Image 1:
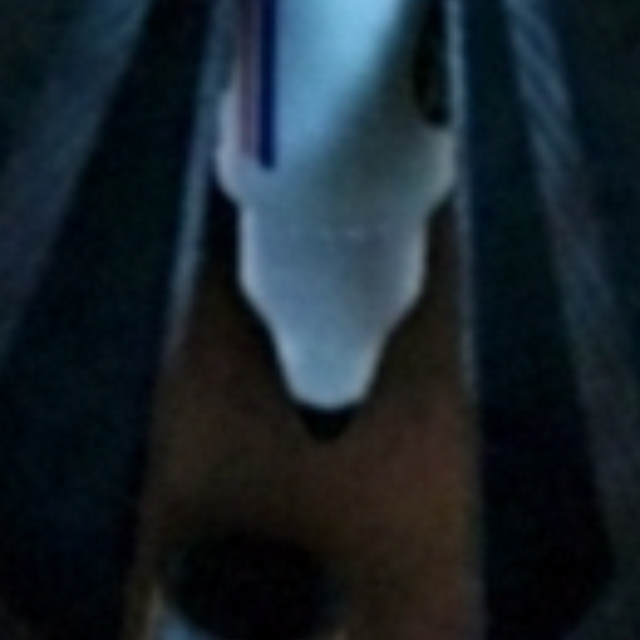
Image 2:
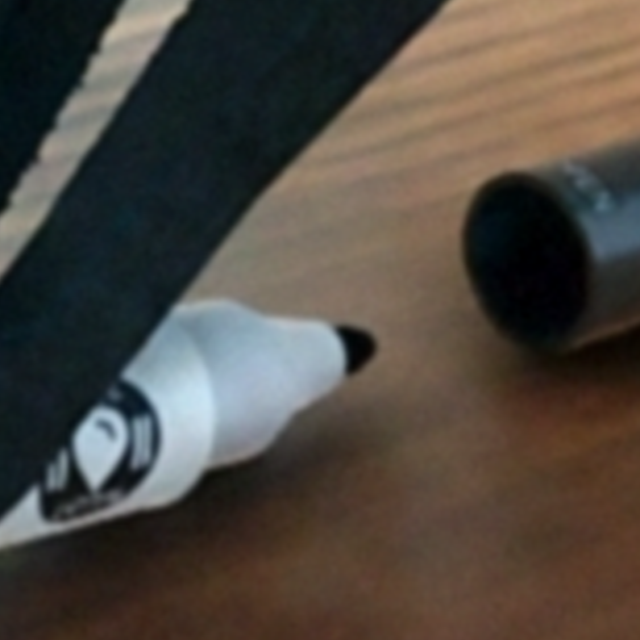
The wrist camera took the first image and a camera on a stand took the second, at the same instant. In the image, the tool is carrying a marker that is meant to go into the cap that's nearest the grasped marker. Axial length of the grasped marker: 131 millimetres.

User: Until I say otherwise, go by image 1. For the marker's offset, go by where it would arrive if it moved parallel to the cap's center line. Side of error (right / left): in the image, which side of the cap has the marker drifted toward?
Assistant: Right
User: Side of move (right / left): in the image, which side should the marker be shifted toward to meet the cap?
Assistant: Left
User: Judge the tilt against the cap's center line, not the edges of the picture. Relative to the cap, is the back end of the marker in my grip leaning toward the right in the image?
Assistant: No
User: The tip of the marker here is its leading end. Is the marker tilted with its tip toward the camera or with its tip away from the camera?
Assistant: It's tilted 7° with its tip away from the camera.
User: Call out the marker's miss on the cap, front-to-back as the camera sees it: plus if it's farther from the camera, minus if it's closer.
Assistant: +3.3 mm
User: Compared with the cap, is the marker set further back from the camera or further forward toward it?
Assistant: Further back
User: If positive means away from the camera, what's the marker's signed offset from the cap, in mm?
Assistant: +3.3 mm
